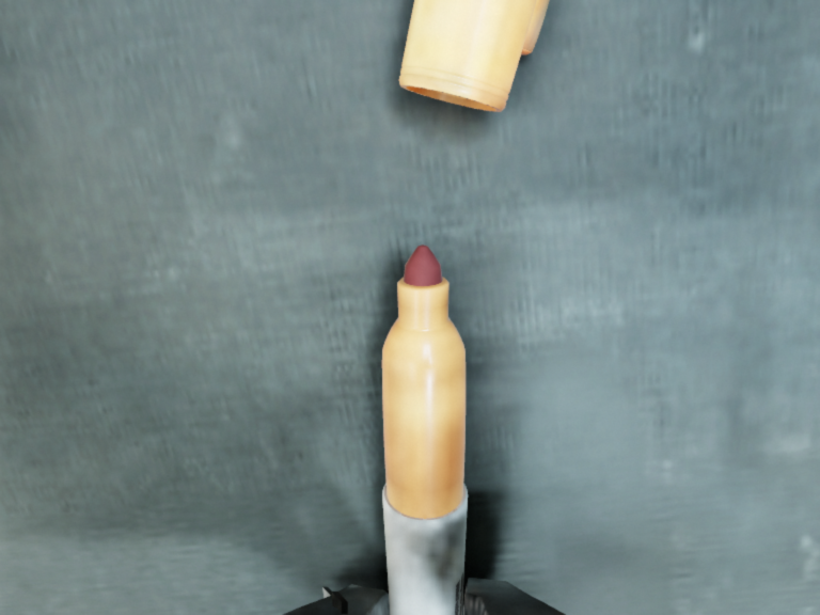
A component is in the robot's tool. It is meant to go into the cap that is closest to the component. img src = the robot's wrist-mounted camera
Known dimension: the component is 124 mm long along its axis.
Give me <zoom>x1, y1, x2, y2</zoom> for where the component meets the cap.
<zoom>200, 20, 630, 450</zoom>
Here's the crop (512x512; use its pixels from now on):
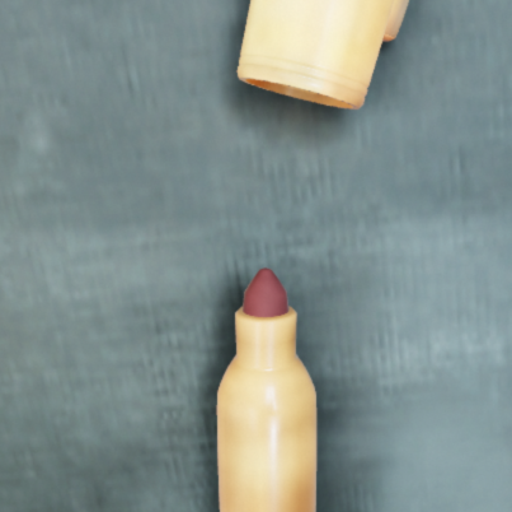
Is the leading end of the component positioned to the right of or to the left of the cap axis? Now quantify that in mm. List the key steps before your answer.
Leading end at (265, 267), cap at (299, 93)
Gap along the axis ≈ 17.1 mm
Pushed straight in, it lands at (309, 91)
Its miss has a component of 9.4 px right
Scale that way ≈ 10.25 px/mm
Offset = 9.4 / 10.25 = 0.9 mm
So: 0.9 mm right
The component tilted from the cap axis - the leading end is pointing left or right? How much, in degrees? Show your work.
Leading end at (265, 267)
20 mm back along its center line: (266, 440)
If it were straight, that would be at (222, 440)
The difference has a component of 43.7 px right
At about 8.88 px/mm, that's 43.7 / 8.88 = 4.9 mm
Its rear end leans asin(4.9 / 20) = 14° that way, so its leading end points left
So: 14° left
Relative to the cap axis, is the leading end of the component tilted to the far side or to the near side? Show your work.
If it were straight, the component would be seen about 100° from end-on
It's seen about 104° from end-on
Its rear end leans 104 - 100 = 4° to the far side, so its leading end points to the near side
So: Near side
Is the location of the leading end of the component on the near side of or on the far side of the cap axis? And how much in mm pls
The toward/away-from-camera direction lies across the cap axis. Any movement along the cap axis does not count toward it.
4.7 mm to the near side
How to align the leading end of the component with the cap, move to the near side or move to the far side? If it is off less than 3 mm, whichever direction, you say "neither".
Far side
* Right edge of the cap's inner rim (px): (353, 107)
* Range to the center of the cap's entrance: 6.8 cm
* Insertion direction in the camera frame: [0.23, -0.93, -0.30]
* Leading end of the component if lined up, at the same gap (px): (258, 257)
